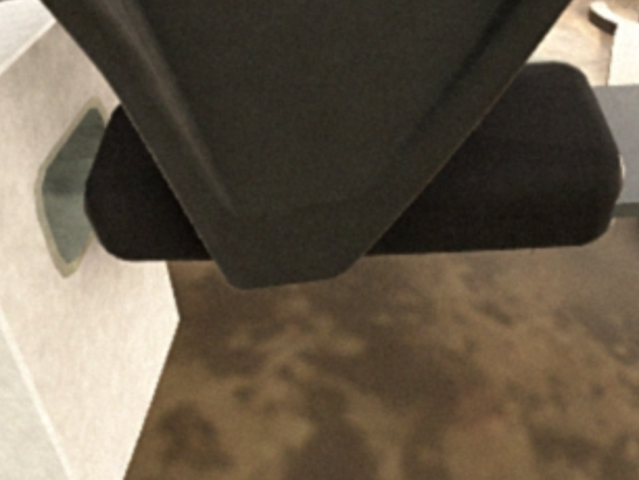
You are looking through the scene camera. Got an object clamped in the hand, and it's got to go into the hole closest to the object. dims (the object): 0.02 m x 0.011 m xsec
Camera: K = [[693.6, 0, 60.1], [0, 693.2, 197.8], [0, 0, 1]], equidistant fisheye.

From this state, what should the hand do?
Roll the object 12.2° clockwise, as seen from its tail end. Then push it straight in.
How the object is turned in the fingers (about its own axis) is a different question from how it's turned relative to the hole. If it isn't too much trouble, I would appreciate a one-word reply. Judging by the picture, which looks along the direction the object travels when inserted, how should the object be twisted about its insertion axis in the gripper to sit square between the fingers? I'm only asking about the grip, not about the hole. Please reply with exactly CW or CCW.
CW
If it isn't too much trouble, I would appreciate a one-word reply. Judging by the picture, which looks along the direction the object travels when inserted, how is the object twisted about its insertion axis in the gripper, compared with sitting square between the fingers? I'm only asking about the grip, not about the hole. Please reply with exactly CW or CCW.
CCW
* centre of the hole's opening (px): (83,181)
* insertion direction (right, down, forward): [-0.90, 0.05, 0.44]
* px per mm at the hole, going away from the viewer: 3.4
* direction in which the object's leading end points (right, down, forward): [-0.90, 0.05, 0.44]
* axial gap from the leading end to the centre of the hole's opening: 2.9 mm
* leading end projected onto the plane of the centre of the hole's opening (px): (81,178)
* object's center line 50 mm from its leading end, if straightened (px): (551,150)
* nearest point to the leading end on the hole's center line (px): (106,179)
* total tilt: 0.3°
